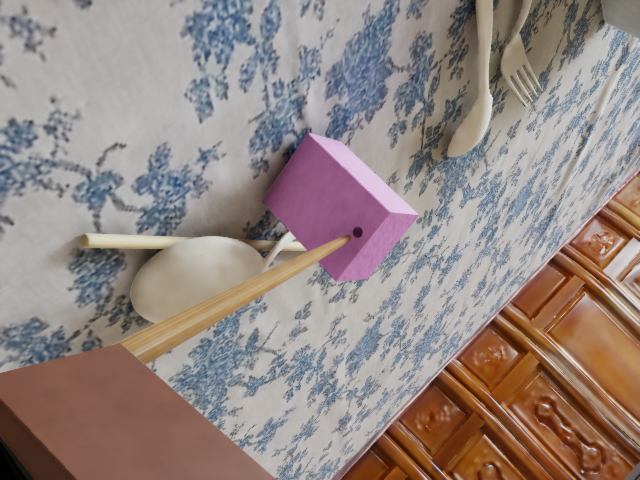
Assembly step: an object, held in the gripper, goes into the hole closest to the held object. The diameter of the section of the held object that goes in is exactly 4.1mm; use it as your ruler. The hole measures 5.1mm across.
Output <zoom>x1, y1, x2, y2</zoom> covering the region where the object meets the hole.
<zoom>290, 200, 390, 300</zoom>
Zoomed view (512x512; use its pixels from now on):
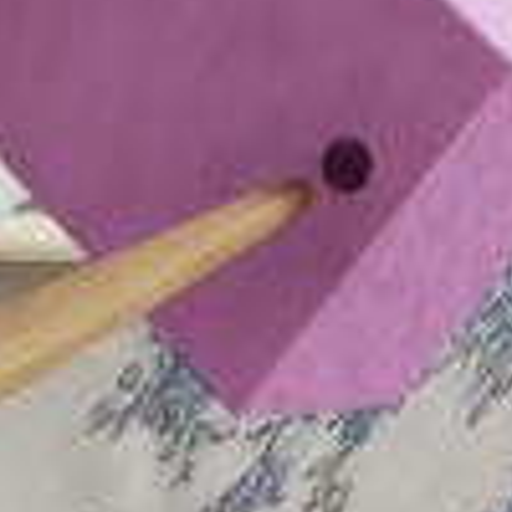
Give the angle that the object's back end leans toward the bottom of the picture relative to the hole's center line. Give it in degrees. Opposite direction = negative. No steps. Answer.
9
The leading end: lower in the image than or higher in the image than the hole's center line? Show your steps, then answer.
Leading end at (301, 191), hole at (346, 165)
Gap along the axis ≈ 1.5 mm
Pushed straight in, it lands at (309, 191)
Its miss has a component of 26.8 px toward the bottom of the picture
Scale that way ≈ 11.21 px/mm
Offset = 26.8 / 11.21 = 2.4 mm
Answer: Lower
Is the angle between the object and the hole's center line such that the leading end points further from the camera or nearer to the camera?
Further
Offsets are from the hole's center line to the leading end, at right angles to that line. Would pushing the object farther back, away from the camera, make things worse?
Yes
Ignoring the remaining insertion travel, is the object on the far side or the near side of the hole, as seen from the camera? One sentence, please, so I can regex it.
It is on the far side.
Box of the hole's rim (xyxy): [321, 136, 372, 194]
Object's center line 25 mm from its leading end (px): (216, 236)
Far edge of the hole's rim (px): (321, 165)
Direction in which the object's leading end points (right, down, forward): [0.32, -0.15, 0.94]
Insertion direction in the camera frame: [0.54, 0.01, 0.84]
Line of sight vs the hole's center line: 29°
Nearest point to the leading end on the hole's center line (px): (338, 165)
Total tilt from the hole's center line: 17°
